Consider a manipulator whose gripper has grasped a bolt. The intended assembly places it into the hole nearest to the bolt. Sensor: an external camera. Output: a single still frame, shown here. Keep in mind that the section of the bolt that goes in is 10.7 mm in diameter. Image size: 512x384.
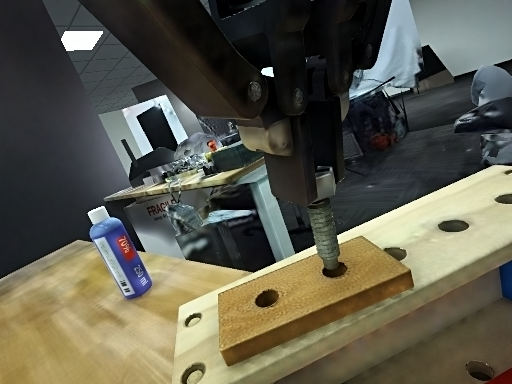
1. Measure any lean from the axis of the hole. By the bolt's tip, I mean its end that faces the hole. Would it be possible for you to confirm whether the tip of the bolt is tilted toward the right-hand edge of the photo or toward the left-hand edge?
It is tilted toward the left-hand edge.
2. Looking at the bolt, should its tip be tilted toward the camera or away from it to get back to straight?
toward
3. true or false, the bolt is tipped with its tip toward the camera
false
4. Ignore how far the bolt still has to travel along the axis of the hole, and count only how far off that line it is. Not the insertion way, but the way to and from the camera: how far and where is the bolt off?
1.7 mm too far from the camera
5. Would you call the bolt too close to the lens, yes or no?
No
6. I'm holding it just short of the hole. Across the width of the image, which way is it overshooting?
To the left.
